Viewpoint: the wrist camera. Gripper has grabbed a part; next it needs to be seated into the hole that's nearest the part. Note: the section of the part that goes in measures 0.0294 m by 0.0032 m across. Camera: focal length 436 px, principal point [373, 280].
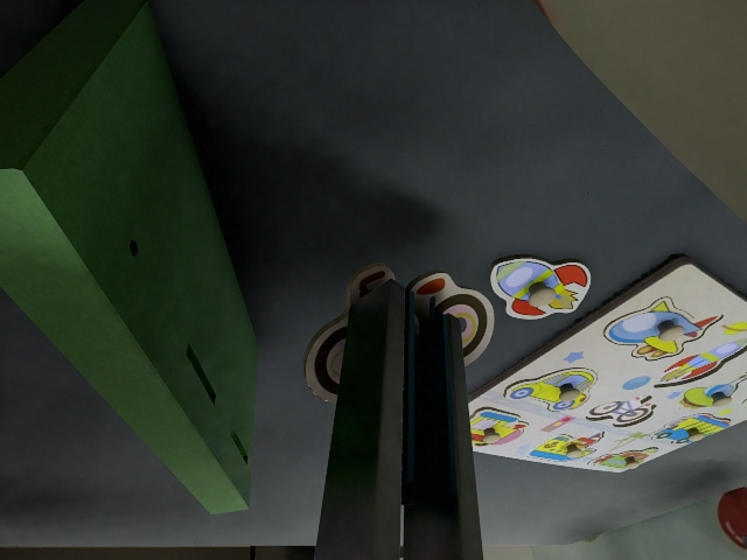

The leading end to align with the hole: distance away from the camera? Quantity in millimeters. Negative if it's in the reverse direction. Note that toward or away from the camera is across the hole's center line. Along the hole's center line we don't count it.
-2.7
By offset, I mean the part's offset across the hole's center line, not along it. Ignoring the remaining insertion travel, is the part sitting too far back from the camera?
Yes.
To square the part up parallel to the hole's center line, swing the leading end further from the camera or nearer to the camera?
Further
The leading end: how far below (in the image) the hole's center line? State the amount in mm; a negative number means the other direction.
2.1
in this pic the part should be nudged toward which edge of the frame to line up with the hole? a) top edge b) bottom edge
a
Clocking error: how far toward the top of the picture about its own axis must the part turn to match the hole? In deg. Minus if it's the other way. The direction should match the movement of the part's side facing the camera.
-28
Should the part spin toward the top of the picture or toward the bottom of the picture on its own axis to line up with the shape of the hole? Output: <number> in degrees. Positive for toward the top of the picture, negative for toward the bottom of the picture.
-28
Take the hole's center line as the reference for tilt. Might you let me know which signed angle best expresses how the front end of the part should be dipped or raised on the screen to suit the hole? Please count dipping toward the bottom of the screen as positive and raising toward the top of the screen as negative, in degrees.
-8°
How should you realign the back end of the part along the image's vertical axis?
Tilt it down
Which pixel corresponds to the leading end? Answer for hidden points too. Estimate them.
[304, 372]
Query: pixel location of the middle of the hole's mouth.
[202, 376]
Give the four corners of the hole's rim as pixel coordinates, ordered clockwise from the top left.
[188, 342], [215, 394], [214, 405], [186, 354]
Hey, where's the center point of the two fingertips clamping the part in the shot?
[405, 314]
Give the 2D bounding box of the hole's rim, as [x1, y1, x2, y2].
[186, 342, 215, 405]
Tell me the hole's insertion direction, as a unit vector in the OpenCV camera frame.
[-0.99, 0.09, -0.10]
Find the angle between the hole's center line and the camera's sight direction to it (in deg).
73
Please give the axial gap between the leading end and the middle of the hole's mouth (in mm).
30.4
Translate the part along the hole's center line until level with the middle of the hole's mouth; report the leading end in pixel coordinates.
[205, 383]
